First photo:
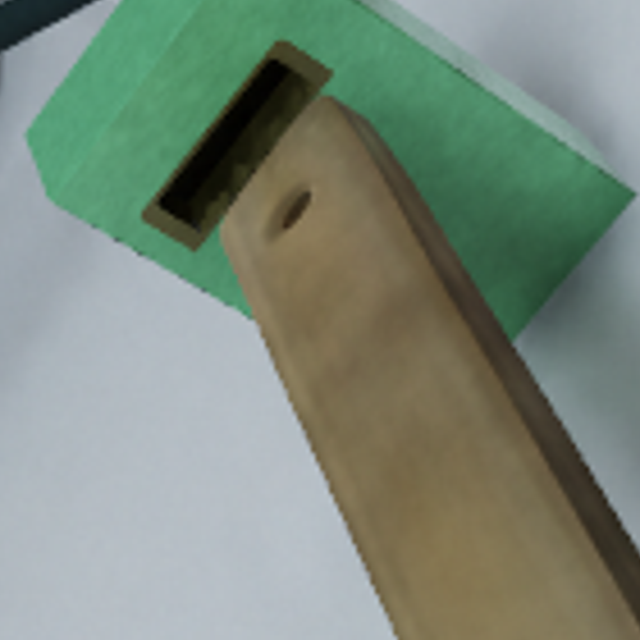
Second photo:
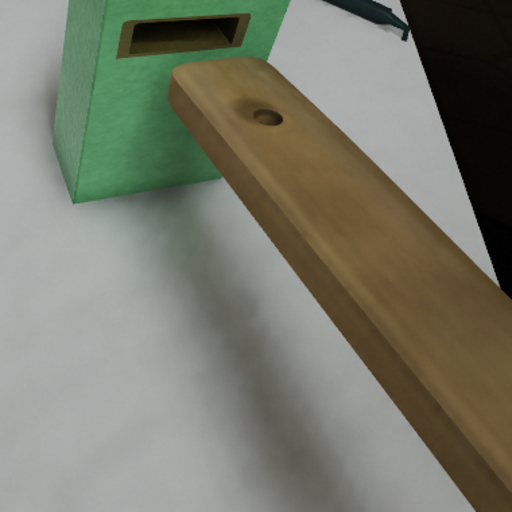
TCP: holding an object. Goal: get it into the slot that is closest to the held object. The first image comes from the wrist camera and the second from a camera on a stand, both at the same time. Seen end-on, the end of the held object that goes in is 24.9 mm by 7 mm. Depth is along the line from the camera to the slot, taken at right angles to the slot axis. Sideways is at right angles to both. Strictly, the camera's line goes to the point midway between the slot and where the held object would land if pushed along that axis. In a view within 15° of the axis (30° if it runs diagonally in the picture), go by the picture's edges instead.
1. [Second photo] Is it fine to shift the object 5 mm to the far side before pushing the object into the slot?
No. That move goes the wrong way. Swing the object's back end 6° left and 5° to the far side, pivoting on its leading end. Shift the object 5 mm to the near side. Then guide it straight in.
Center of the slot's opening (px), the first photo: (235, 145)
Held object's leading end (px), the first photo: (285, 167)
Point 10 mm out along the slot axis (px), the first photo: (252, 175)
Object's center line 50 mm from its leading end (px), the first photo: (359, 308)
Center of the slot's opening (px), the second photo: (185, 34)
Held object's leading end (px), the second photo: (210, 70)
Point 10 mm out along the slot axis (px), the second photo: (203, 62)
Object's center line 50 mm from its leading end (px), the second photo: (355, 232)
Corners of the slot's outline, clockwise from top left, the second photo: (134, 23), (241, 15), (231, 44), (128, 54)
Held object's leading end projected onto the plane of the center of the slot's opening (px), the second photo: (194, 45)
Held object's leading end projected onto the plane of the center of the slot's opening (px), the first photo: (268, 140)
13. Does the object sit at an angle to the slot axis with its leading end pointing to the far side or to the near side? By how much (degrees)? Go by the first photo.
Far side, 7°
